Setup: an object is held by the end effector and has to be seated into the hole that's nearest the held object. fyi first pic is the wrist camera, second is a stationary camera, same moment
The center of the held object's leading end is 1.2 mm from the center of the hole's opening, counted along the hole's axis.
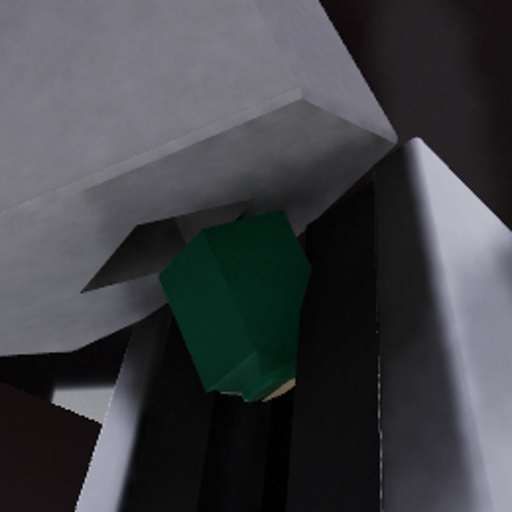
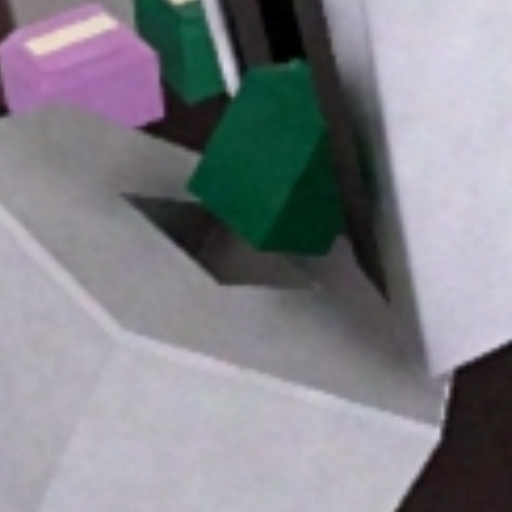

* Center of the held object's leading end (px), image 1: (220, 242)
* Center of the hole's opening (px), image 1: (168, 245)
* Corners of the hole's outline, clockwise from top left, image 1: (136, 225), (257, 197), (194, 262), (79, 293)
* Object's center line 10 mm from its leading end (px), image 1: (275, 363)
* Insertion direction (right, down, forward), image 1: [-0.43, -0.79, 0.44]
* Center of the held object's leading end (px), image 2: (256, 222)
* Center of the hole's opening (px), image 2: (222, 241)
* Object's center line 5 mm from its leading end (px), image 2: (290, 160)
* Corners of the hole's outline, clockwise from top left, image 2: (117, 192), (224, 205), (324, 290), (220, 285)
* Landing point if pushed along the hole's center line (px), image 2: (248, 237)
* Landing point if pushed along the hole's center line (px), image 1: (214, 229)
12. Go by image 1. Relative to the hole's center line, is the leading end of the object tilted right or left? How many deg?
Right, 0.5°
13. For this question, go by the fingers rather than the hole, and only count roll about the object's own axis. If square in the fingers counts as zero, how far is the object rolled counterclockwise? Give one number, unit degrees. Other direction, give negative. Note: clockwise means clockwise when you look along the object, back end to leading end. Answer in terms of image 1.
21.4
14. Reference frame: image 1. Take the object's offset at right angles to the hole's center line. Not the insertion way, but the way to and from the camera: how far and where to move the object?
1.4 mm closer to the camera
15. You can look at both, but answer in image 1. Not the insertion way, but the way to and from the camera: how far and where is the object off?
1.4 mm too far from the camera
